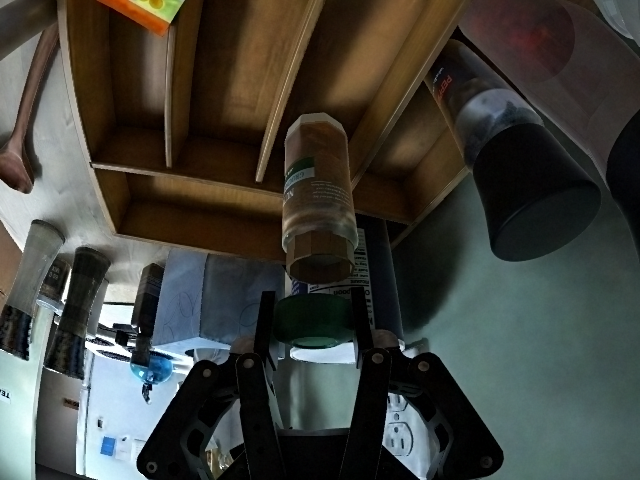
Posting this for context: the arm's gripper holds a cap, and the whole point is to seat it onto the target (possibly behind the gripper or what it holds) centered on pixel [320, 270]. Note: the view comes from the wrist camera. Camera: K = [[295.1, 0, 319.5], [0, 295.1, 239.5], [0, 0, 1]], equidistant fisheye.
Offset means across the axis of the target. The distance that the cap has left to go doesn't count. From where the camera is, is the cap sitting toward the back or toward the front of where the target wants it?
back
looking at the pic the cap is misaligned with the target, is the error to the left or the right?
to the left
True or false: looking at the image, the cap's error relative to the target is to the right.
False
